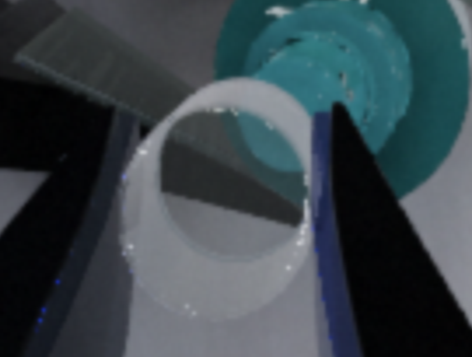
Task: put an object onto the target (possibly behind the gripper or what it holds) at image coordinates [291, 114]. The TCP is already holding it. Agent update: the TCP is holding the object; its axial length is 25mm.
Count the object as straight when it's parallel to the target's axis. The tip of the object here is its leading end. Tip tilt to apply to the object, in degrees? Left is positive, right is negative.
-9°
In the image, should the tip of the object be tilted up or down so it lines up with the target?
up
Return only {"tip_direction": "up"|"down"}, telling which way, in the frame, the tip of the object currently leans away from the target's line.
{"tip_direction": "down"}
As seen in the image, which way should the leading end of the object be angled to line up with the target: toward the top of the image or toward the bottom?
top
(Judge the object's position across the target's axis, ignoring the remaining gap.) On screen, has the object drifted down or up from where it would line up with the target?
Down
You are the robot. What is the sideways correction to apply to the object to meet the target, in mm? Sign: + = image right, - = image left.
+4.4 mm
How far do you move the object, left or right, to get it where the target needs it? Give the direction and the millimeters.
4.4 mm right
